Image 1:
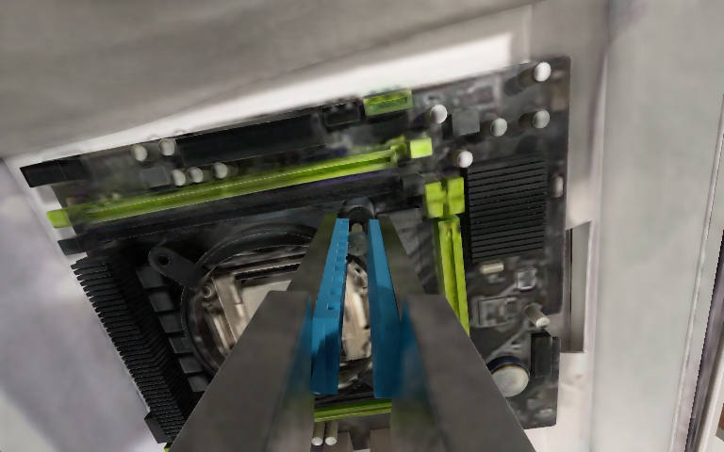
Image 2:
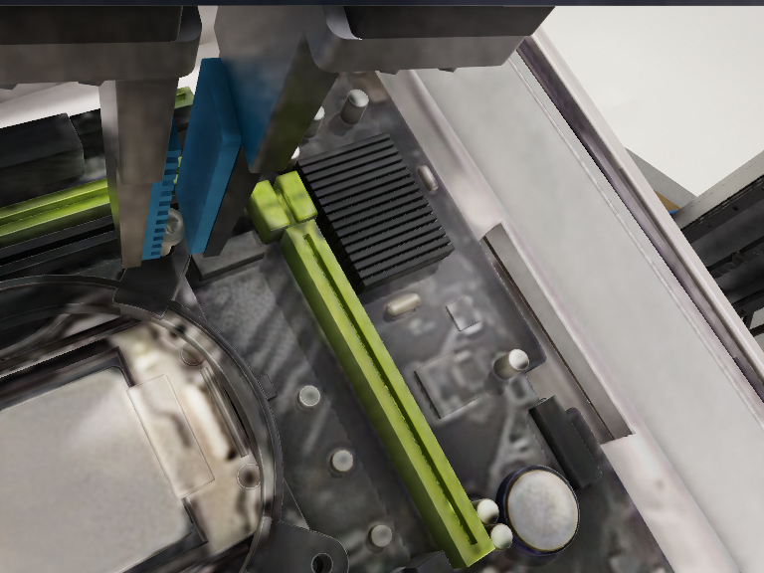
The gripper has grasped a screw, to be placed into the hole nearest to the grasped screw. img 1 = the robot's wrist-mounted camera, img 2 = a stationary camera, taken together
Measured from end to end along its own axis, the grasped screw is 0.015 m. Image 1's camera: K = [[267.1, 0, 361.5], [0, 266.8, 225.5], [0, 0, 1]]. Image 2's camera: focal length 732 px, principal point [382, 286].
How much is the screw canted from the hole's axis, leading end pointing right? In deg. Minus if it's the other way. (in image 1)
-1
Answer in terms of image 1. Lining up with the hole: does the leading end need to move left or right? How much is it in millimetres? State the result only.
1.0 mm right
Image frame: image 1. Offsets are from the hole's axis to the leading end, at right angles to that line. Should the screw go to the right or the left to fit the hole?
It should go to the right.
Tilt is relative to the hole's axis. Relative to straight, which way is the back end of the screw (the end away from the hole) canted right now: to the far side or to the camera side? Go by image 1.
Far side
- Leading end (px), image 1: [357, 227]
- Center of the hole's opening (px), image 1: [359, 225]
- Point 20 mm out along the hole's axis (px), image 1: [359, 245]
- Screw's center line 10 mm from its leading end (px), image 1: [356, 238]
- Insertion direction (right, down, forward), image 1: [0.00, -0.30, 0.95]
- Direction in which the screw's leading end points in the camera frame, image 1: [-0.01, -0.37, 0.93]
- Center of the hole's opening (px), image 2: [165, 247]
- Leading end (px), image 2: [161, 248]
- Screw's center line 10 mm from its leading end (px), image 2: [164, 232]
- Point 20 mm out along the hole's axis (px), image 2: [169, 207]
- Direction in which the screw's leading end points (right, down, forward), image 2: [-0.34, 0.31, 0.89]
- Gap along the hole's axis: 1.0 mm
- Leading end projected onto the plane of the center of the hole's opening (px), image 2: [161, 250]
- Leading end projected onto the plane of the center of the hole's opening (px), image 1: [357, 227]
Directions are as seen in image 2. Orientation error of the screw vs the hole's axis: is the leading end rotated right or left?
Left
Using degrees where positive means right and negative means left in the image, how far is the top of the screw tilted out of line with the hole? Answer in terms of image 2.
2°
